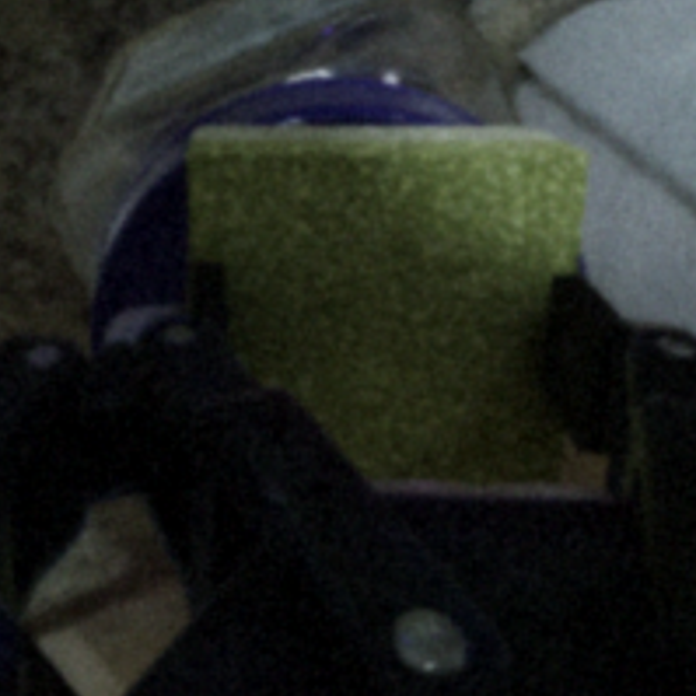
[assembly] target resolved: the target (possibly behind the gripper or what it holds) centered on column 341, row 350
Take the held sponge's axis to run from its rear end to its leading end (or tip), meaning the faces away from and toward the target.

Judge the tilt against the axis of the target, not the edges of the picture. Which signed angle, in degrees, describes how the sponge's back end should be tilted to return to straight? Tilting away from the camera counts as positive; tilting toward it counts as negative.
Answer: +5°
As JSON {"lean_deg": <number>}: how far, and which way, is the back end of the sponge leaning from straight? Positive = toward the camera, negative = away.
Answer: {"lean_deg": 5}
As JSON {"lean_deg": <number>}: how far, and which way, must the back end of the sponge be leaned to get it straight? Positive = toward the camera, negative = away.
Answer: {"lean_deg": -5}
